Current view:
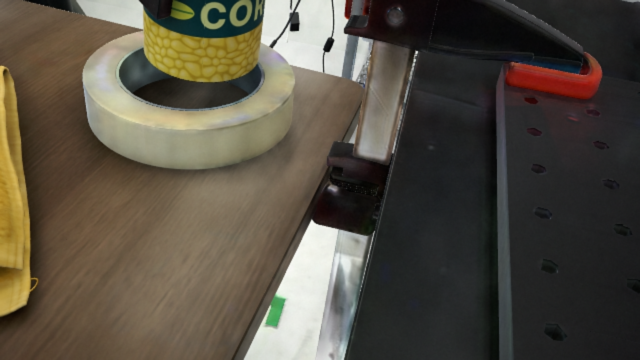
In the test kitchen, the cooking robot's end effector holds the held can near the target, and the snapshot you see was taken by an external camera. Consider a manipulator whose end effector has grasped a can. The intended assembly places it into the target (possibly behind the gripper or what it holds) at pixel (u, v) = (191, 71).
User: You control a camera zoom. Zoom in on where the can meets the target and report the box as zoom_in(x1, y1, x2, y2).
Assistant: zoom_in(60, 0, 340, 280)
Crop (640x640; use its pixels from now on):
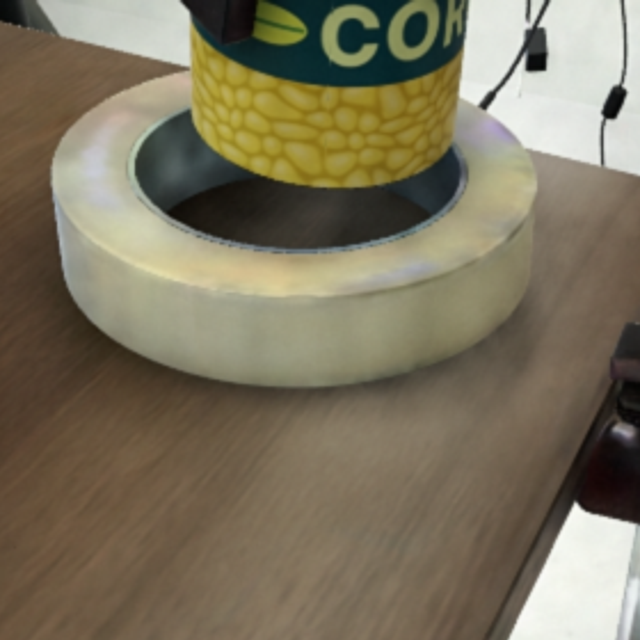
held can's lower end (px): [325, 117]
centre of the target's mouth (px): [300, 164]
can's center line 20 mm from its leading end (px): [328, 43]
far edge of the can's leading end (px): [324, 52]
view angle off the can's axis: 59 degrees
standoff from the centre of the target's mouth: 4.8 mm
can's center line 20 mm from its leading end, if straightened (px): [325, 40]
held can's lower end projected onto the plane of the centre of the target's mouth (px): [325, 134]
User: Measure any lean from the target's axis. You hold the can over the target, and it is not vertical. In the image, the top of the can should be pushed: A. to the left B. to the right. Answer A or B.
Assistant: A
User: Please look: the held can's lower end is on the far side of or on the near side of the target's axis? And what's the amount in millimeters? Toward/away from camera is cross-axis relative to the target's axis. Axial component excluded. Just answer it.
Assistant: far side, 15.3 mm
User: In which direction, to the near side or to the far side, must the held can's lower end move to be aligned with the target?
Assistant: near side
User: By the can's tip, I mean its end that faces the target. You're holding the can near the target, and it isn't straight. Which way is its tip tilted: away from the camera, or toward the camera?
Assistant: away
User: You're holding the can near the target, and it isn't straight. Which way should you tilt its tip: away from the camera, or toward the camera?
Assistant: toward
